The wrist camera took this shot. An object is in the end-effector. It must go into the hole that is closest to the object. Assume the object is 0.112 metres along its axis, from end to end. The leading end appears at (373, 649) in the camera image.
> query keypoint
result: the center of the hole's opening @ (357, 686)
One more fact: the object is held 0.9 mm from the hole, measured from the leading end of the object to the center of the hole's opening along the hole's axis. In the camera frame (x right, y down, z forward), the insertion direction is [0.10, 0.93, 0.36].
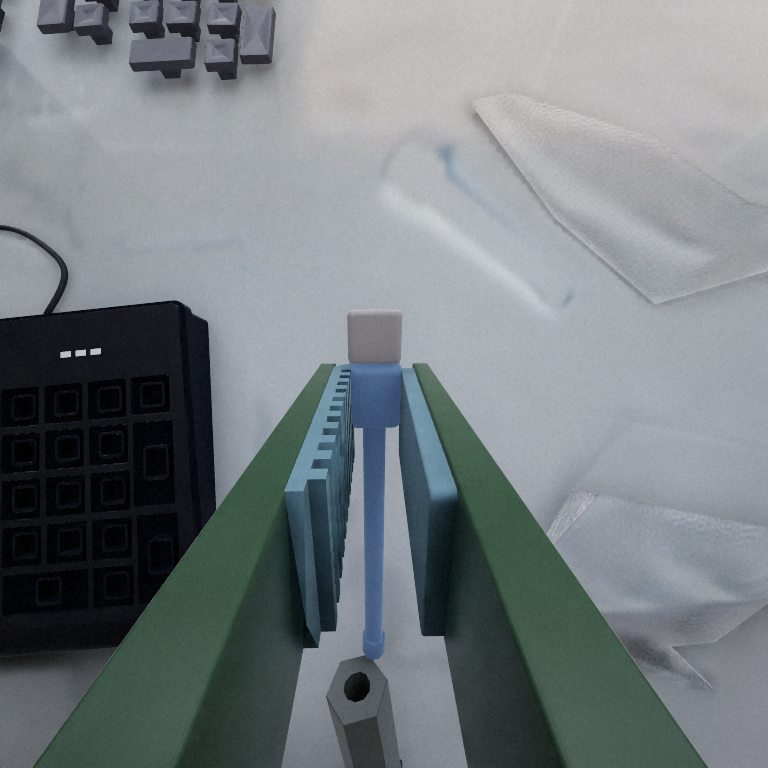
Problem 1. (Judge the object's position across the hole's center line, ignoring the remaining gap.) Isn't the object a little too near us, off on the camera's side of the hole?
No

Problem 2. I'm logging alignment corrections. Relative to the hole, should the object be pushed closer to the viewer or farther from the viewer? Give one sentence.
It should be pushed closer to the viewer.

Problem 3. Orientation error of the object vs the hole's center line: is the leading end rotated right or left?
Left

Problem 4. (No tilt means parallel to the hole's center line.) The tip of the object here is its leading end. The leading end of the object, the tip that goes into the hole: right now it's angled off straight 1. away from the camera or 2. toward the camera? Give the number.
1

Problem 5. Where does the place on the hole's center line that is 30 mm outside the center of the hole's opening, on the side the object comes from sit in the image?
(343, 621)

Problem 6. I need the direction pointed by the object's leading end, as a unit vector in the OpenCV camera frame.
[0.00, 0.93, 0.37]

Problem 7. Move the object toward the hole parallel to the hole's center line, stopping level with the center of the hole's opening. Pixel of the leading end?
(374, 651)

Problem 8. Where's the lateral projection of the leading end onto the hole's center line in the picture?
(356, 685)

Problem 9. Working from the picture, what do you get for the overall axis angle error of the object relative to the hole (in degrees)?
5°
